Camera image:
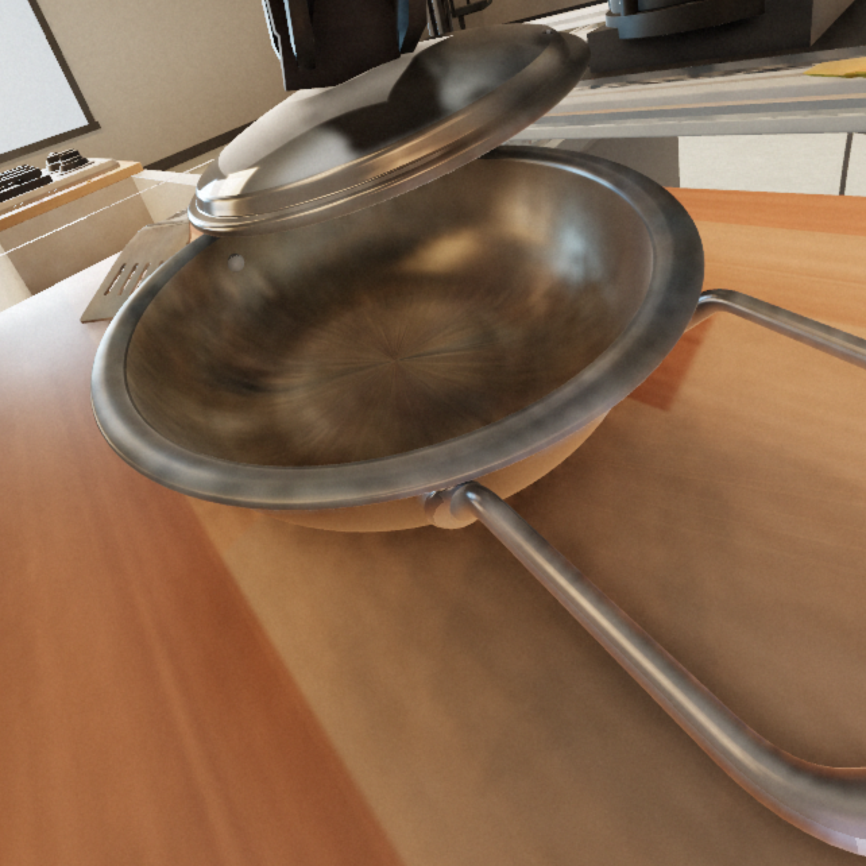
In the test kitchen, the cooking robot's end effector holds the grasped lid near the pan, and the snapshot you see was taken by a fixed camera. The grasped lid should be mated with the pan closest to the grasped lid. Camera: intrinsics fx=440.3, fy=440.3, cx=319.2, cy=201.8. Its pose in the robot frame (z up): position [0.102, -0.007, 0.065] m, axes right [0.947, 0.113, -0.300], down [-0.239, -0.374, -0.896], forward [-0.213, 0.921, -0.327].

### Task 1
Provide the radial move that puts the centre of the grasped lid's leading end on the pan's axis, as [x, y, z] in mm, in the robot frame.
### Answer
[-5.3, -29.5, 0.0]

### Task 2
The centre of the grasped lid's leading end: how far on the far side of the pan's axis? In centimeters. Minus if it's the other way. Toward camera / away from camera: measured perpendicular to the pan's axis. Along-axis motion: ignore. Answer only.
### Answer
2.87

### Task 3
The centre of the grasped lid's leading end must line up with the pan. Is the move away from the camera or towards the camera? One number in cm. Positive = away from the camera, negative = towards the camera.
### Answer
-2.87

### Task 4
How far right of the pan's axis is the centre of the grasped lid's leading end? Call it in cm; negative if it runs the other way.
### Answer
0.86

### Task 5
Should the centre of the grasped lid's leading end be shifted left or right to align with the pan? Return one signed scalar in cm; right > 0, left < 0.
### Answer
-0.86

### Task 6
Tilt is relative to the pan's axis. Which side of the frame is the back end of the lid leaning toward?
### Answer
Left

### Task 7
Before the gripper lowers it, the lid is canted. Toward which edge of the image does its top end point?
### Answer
Left

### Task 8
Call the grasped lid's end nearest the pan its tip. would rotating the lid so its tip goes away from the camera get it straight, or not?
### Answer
no

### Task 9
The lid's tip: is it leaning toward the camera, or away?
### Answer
away

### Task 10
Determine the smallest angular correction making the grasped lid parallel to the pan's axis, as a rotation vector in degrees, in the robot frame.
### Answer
[-3, 7, 0]
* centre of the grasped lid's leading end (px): [367, 127]
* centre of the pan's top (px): [357, 240]
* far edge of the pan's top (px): [344, 168]
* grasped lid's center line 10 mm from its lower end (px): [350, 87]
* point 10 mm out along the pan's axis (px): [341, 191]
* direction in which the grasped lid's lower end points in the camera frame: [0.41, 0.84, 0.34]

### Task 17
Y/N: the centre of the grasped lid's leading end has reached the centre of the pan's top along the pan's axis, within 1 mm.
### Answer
no
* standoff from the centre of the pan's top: 1.37 cm
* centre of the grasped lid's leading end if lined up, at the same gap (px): [335, 172]
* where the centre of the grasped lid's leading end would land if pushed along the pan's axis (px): [382, 180]
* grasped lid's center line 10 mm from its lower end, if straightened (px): [355, 85]
